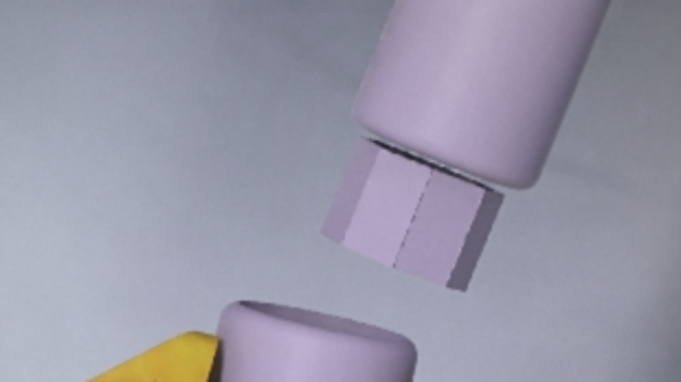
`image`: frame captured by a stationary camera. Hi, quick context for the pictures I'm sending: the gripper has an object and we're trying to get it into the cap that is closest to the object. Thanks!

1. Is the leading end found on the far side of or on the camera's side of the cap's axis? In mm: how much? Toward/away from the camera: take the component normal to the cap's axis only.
Unclear from this view: probably between 1.0 mm to the camera's side and 11.0 mm to the far side. I'd look again from closer, or from another side.
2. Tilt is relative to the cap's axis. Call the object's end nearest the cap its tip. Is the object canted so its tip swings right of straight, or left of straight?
Left
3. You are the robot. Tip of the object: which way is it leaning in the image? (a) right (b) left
b
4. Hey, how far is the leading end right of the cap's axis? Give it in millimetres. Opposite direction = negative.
6.0
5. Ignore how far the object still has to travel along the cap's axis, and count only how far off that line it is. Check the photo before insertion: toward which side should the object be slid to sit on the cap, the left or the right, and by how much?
The left, 6.0 mm
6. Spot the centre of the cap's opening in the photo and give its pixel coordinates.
(322, 320)
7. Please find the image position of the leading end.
(392, 262)
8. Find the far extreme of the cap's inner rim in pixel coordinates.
(324, 314)
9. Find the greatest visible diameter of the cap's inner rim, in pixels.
172
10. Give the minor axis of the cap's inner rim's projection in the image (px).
14
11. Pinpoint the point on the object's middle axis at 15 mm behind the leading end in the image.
(445, 133)
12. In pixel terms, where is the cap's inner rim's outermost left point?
(237, 302)
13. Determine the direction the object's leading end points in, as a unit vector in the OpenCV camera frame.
[-0.37, 0.92, 0.12]
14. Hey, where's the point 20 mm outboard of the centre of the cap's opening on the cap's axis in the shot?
(362, 137)
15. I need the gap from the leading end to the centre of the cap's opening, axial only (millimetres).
7.0
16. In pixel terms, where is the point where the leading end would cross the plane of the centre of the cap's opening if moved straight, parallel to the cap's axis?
(378, 326)
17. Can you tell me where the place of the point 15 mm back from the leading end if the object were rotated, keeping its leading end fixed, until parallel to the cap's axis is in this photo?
(422, 126)
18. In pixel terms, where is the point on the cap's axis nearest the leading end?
(336, 256)
